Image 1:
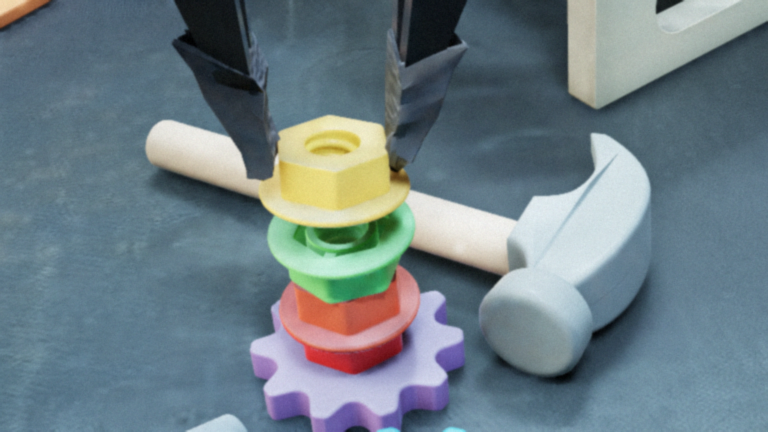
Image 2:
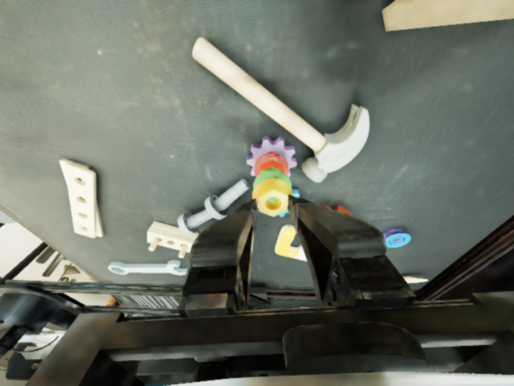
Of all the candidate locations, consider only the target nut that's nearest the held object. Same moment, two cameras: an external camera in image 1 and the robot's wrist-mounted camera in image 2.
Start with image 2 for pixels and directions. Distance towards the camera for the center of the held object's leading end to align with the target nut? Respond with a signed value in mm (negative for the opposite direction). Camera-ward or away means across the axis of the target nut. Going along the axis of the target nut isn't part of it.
0.3
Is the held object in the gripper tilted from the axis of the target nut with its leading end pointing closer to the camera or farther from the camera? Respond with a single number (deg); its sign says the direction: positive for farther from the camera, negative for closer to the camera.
8
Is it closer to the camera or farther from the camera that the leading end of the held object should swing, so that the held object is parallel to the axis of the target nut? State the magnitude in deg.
Closer, 8 degrees
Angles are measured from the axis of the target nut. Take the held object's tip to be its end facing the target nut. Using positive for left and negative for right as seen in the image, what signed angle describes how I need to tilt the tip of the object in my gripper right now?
-4°
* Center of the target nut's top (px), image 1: (340, 225)
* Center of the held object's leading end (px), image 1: (334, 190)
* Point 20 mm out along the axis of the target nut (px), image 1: (331, 156)
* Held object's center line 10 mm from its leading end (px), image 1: (332, 151)
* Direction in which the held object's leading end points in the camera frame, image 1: [0.03, 0.86, 0.51]
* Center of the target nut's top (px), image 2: (272, 187)
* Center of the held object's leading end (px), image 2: (272, 195)
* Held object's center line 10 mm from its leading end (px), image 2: (273, 202)
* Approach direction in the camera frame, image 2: [0.05, -0.64, 0.76]
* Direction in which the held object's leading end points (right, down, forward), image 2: [-0.01, -0.53, 0.85]
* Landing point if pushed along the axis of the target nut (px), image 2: (271, 187)
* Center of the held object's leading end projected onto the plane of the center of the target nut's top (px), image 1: (339, 226)
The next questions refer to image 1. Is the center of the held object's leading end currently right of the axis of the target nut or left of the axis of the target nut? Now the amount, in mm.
Left, 0.3 mm
